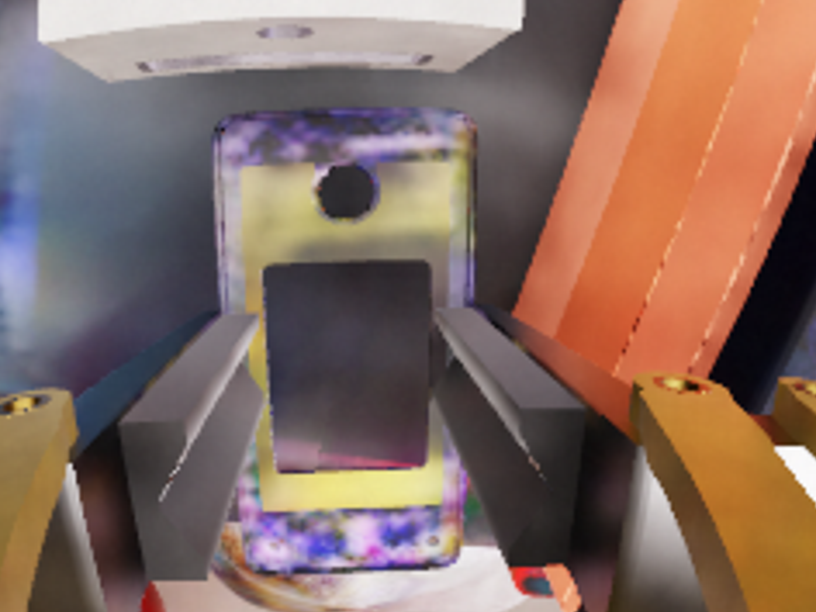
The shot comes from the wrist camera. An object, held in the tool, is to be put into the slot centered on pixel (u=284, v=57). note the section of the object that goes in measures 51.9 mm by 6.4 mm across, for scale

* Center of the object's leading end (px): (344, 109)
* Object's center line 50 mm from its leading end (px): (348, 349)
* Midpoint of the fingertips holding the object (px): (348, 355)
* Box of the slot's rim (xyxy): [145, 55, 424, 70]
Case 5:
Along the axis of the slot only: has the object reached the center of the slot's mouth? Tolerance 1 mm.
No
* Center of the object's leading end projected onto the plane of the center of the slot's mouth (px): (345, 54)
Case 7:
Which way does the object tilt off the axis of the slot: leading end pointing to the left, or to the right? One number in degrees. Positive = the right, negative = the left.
-0.8
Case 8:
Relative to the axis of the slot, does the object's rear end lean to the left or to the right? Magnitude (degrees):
Right, 0.8 deg
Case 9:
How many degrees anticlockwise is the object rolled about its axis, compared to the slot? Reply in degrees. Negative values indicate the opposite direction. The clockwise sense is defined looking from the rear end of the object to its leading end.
4.7
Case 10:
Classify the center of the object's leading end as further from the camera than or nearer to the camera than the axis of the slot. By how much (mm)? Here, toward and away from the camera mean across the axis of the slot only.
Hard to tell from this view: somewhere between 9.0 mm nearer and 5.0 mm further. I'd look again from closer, or from another side.
